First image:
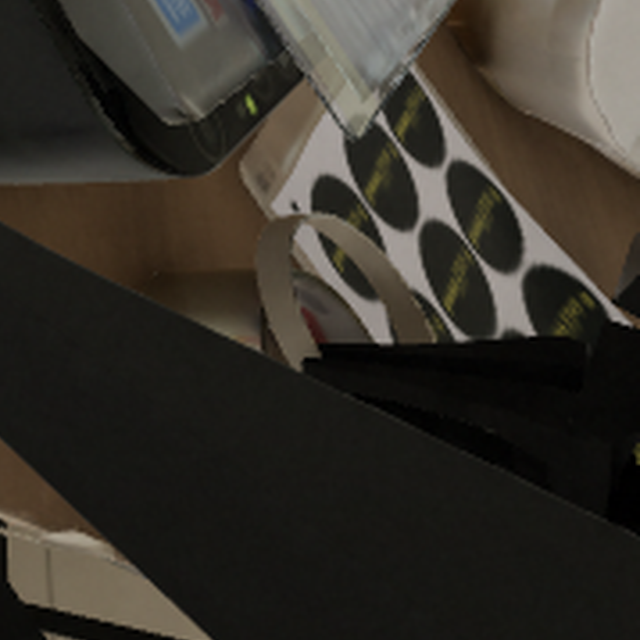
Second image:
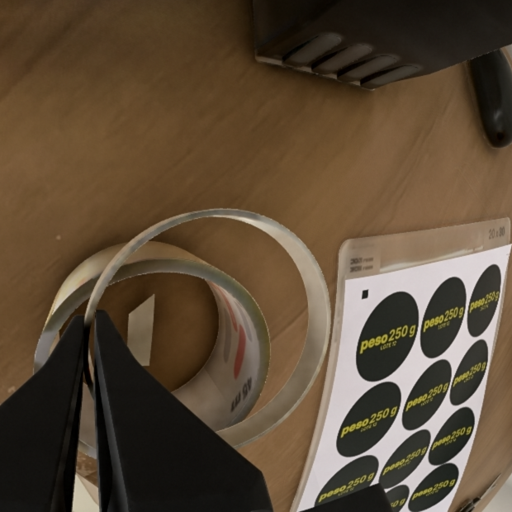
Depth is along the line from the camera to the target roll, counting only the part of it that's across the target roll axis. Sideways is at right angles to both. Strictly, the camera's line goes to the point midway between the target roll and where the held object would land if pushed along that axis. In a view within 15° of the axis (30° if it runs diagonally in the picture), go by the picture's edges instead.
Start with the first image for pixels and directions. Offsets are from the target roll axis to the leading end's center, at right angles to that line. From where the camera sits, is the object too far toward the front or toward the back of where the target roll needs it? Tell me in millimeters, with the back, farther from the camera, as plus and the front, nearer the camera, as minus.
+3.6 mm
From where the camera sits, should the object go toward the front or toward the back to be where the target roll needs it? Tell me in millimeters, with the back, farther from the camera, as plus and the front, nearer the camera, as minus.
-3.6 mm
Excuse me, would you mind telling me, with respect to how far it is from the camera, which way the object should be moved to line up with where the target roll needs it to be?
Nearer the camera
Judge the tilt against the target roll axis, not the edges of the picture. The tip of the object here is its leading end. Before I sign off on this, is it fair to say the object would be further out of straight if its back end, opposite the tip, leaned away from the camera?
No
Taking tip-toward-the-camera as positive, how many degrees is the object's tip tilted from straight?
-3 degrees
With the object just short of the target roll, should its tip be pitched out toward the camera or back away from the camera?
Out toward the camera
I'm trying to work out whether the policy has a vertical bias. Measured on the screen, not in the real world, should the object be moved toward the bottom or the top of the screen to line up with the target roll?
Bottom
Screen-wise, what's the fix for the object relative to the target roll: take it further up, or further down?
Take it further down on the screen.
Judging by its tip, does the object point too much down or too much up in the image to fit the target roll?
down
